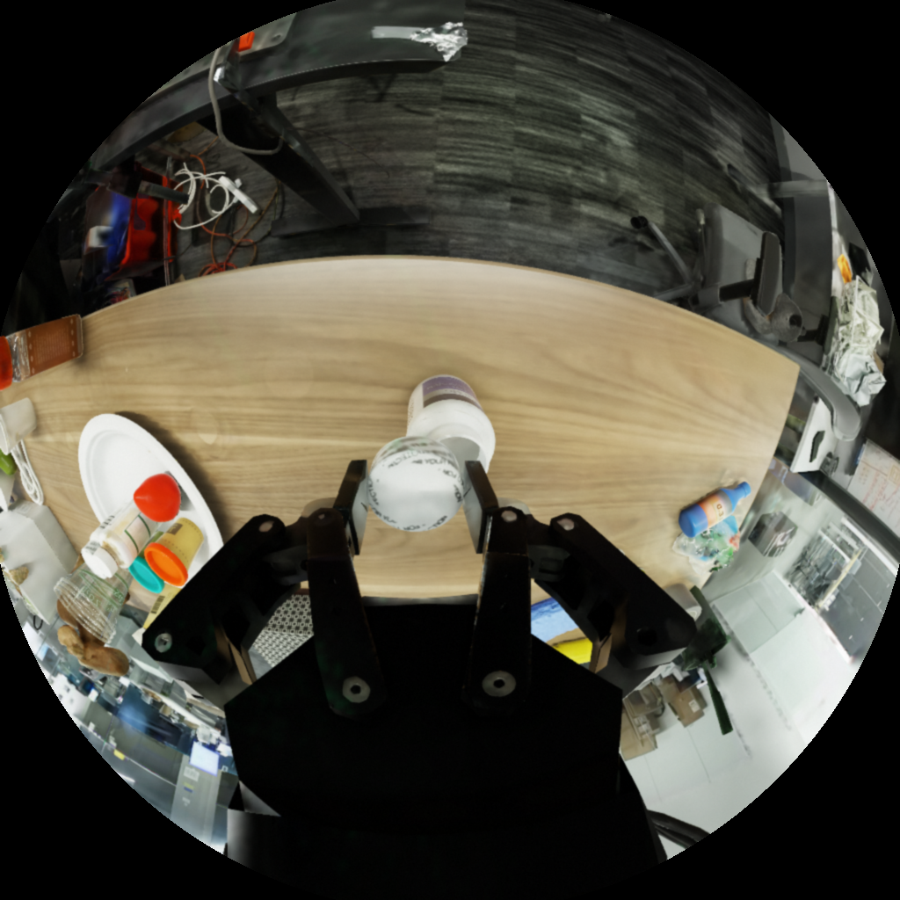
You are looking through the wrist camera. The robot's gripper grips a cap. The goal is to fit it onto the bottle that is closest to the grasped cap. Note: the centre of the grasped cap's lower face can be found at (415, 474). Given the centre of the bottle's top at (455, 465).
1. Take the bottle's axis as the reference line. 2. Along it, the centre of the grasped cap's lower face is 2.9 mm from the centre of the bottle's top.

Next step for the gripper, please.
Move the cap 18.3 mm right and 0.7 mm towards the camera. Then guide it straight on.
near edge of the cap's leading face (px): (409, 433)
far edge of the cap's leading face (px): (420, 509)
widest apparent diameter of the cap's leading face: 87 px
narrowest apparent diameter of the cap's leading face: 74 px
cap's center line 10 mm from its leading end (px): (415, 486)
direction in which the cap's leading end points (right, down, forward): [-0.10, -0.45, 0.89]
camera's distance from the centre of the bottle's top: 14.5 cm
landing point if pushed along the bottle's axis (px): (415, 470)
